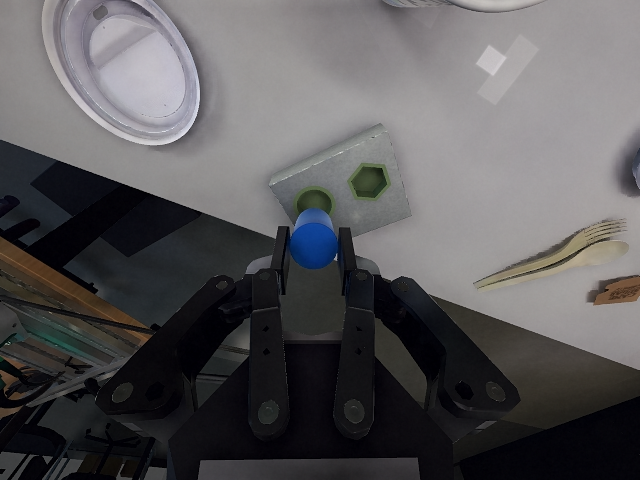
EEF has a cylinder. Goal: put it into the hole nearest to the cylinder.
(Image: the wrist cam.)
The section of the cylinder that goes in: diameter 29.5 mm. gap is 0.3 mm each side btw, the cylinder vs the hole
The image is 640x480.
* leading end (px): [313, 225]
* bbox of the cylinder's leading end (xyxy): [296, 207, 331, 242]
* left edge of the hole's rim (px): [296, 205]
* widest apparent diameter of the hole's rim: 35 px
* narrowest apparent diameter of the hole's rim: 31 px
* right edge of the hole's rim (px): [331, 206]
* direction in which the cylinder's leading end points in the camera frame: [-0.02, -0.27, 0.96]
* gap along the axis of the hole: 17.0 mm
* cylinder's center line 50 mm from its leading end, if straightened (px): [312, 266]
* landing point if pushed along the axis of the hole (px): [314, 215]

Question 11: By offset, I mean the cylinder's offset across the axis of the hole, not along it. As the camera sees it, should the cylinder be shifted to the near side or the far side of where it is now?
the near side

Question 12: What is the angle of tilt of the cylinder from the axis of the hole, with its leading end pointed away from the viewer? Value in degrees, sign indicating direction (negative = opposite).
+20

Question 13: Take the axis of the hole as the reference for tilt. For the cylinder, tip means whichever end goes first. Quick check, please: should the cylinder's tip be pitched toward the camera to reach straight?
Yes
